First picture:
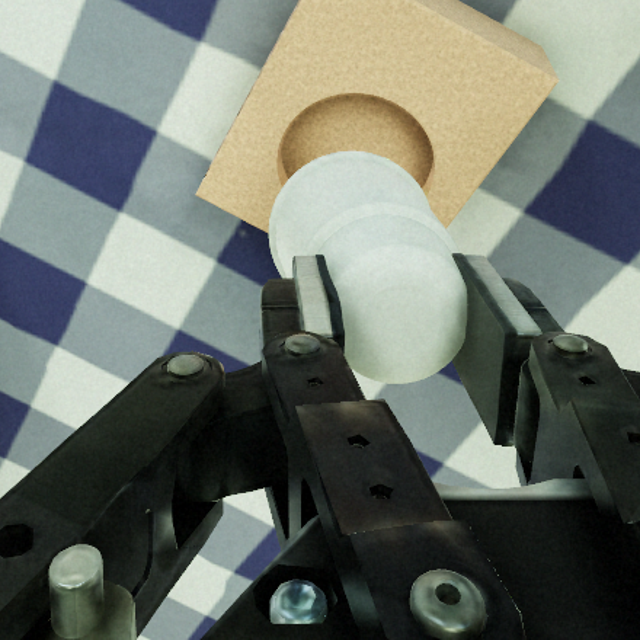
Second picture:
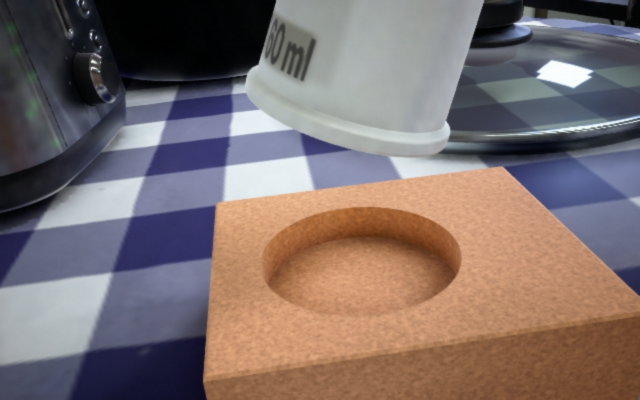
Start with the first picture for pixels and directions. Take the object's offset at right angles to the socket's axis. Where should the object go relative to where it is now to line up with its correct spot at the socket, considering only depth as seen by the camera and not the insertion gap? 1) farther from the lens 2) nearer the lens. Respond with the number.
2
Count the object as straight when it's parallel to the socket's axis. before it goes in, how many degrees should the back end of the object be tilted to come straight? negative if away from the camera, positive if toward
-17.2°
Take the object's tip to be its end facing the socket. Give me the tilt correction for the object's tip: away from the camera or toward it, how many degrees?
Toward the camera, 17.2°
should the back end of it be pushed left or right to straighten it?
left
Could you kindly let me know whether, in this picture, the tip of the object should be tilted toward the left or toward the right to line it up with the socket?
The tip should be tilted toward the right.
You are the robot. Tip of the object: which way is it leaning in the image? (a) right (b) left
b
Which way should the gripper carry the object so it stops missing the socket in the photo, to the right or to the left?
It should carry it to the left.
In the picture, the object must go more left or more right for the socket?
More left
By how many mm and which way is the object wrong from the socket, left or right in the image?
1 mm right
